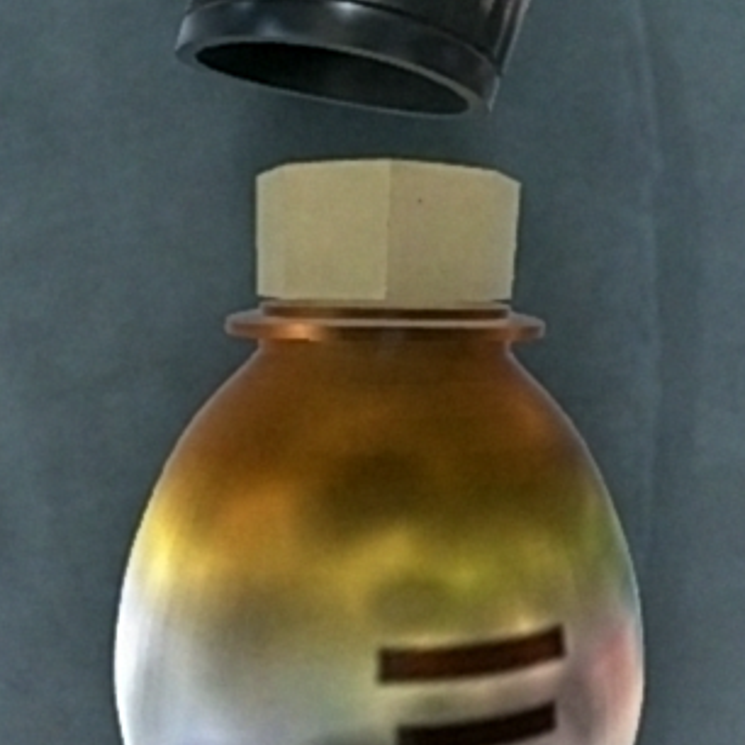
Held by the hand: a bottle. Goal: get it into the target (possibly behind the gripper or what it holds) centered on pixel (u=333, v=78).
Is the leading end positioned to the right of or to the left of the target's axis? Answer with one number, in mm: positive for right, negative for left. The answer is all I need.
7.8
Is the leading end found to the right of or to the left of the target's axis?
right
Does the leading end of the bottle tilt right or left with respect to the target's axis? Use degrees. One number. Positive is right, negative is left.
-13.5
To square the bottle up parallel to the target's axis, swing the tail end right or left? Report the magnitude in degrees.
13.5° left
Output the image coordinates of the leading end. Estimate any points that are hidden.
(388, 172)
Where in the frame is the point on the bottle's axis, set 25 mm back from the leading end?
(383, 399)
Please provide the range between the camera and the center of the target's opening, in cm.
8.4 cm
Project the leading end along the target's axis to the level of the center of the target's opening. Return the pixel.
(413, 94)
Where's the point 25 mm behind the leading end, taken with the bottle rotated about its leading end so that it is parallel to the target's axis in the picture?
(327, 393)
